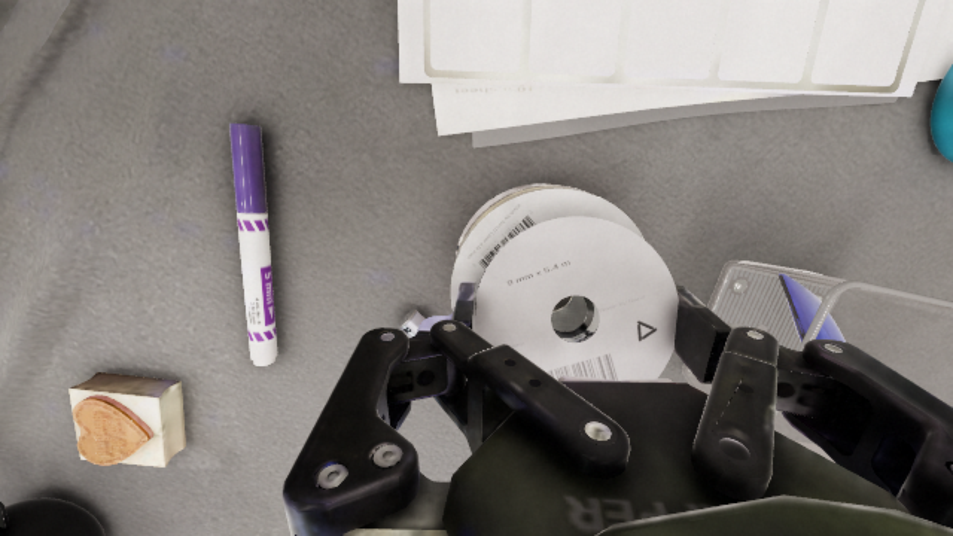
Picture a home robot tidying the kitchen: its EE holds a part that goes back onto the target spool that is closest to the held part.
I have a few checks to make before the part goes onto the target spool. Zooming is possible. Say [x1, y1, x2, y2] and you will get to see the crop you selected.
[350, 70, 760, 480]
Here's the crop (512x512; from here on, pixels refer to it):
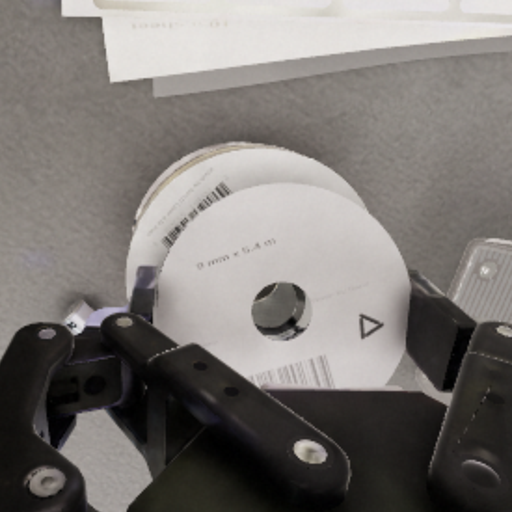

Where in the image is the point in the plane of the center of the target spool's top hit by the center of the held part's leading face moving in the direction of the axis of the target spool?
(260, 288)

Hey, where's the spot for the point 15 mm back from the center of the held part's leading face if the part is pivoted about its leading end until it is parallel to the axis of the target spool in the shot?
(281, 318)

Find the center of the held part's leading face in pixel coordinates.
(269, 300)

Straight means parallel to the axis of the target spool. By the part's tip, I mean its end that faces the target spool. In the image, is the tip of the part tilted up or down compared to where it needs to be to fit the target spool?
down

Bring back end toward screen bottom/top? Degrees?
Toward screen bottom, 10°

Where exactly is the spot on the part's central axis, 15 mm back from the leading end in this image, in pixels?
(278, 310)

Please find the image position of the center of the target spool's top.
(253, 279)

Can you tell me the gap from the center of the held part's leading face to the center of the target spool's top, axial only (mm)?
12.5 mm

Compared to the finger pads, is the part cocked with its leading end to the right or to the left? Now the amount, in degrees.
0 deg

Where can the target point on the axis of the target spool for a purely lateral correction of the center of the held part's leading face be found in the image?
(261, 290)

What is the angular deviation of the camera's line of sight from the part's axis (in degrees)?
16 deg

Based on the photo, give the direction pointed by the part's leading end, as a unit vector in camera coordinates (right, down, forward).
[0.04, -0.10, 0.99]

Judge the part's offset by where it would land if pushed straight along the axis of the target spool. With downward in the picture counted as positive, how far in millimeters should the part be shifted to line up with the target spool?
-4.0 mm

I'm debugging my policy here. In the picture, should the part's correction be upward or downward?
Upward

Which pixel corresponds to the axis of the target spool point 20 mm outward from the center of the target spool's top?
(266, 298)
